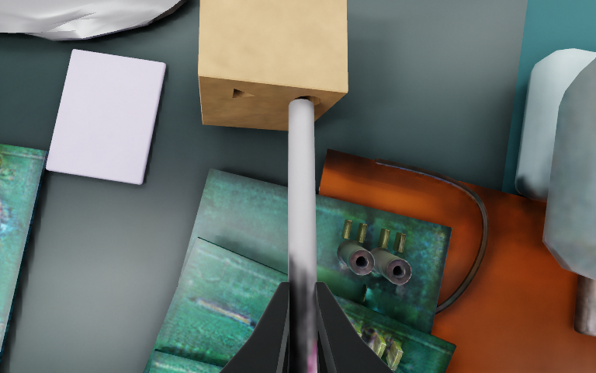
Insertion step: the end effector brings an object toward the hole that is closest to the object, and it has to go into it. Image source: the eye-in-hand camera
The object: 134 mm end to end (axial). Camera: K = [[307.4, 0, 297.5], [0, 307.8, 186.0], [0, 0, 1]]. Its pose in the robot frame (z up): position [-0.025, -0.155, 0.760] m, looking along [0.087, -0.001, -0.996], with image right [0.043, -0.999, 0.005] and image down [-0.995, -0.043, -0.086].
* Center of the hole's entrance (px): (307, 101)
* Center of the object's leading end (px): (301, 104)
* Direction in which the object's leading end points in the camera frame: [0.00, -0.97, 0.23]
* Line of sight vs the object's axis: 62°
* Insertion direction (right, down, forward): [0.00, -1.00, 0.09]
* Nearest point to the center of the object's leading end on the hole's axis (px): (307, 105)
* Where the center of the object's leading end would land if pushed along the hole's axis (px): (301, 99)
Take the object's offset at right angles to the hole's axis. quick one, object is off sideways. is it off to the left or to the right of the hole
to the left
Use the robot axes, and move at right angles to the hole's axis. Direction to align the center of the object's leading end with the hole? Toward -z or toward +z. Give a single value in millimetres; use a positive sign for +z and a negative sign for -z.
-1.8
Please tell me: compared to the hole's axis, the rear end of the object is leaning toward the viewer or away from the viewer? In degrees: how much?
9° toward
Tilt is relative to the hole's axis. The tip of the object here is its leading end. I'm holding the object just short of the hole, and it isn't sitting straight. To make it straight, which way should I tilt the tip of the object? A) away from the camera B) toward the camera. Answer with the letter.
B
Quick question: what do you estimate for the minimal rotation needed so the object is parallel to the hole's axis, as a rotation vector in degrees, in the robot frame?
[0, -9, 0]
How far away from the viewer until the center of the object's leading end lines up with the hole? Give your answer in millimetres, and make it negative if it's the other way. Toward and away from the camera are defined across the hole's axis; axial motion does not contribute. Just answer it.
+1.8
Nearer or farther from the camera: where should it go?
farther
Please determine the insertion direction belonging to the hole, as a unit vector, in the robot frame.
[1.00, 0.04, 0.00]
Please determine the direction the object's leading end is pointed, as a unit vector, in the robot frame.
[0.99, 0.05, -0.15]
